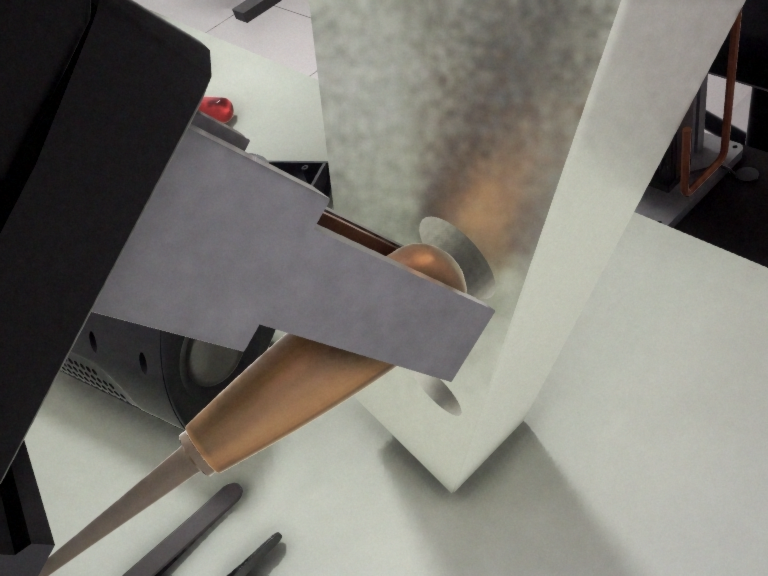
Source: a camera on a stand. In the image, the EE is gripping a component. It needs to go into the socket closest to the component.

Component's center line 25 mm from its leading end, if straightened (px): (365, 343)
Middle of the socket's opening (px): (456, 258)
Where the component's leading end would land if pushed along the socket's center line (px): (458, 260)
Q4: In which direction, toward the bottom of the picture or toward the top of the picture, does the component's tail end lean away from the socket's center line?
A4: Up
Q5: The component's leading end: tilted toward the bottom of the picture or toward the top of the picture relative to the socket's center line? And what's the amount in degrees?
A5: Down, 5°
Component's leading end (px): (454, 263)
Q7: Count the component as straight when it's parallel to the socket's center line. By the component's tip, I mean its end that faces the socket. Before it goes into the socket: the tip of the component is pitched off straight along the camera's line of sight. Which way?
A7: Toward the lens
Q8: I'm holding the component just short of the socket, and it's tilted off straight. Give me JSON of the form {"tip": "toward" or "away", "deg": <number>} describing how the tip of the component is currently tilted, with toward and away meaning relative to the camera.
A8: {"tip": "toward", "deg": 6}
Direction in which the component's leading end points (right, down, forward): [0.79, -0.58, 0.22]
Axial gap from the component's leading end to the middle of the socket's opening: 1.2 mm
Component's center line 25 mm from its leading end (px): (356, 337)
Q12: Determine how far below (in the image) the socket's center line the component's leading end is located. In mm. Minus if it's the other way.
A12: 0.6
